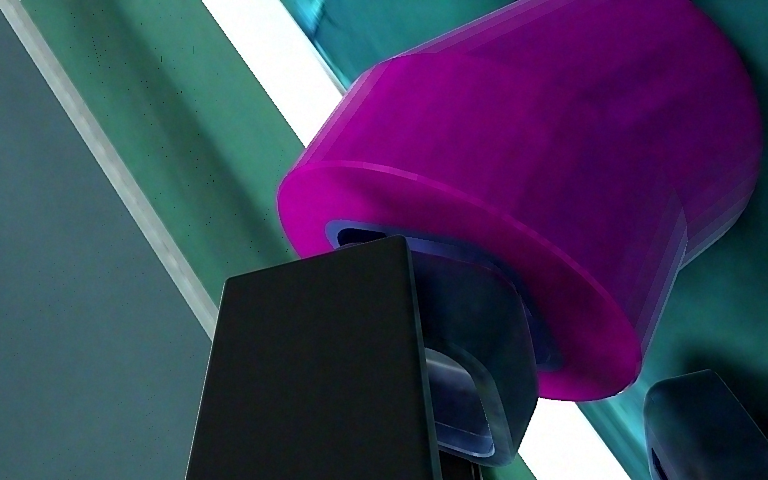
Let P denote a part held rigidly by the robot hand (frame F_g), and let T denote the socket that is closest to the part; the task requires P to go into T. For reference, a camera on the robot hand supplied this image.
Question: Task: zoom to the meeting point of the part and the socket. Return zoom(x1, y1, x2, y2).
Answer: zoom(250, 40, 690, 480)
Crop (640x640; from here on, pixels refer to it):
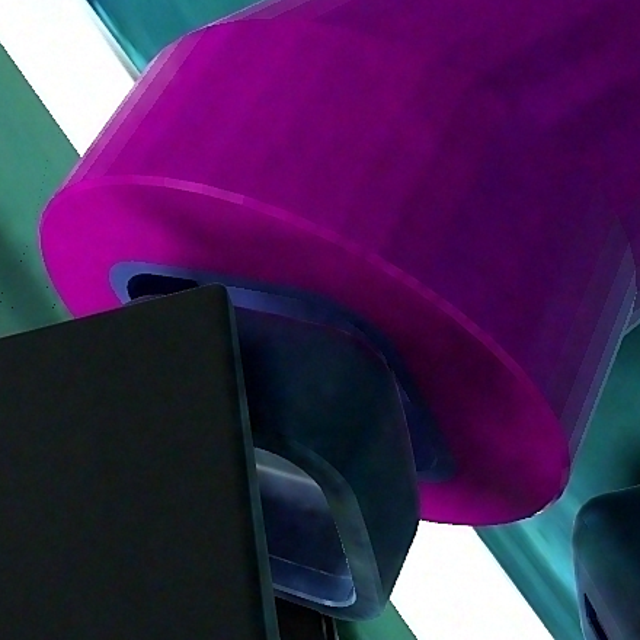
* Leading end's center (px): [283, 388]
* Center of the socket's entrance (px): [279, 375]
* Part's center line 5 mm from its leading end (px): [263, 425]
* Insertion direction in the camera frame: [0.48, -0.78, 0.41]
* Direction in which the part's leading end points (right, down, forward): [0.46, -0.70, 0.55]
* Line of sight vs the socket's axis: 67.4 degrees
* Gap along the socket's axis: 4.9 mm
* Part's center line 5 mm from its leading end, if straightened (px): [261, 428]
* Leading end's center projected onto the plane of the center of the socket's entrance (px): [304, 350]
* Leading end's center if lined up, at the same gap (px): [260, 411]

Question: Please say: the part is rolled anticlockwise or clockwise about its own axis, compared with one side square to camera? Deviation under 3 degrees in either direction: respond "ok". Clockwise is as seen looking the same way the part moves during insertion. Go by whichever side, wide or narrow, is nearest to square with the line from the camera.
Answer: Anticlockwise

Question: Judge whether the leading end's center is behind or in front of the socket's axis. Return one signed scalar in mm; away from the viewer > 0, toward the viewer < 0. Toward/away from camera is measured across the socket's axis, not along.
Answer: -9.4

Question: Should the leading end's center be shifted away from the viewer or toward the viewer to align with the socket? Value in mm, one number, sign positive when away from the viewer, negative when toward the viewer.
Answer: 9.4

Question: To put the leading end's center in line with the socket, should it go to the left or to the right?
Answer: Left

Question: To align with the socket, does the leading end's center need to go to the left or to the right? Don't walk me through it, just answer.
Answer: Left

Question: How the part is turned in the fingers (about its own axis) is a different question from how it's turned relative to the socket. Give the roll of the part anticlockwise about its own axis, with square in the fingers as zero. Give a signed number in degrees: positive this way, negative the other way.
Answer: 0.0

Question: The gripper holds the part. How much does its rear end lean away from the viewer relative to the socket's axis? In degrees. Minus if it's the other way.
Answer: -9.2

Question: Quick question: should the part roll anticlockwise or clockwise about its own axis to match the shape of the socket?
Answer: Anticlockwise

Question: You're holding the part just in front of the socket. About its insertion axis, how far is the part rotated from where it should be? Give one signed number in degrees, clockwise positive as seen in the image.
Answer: +7.3°
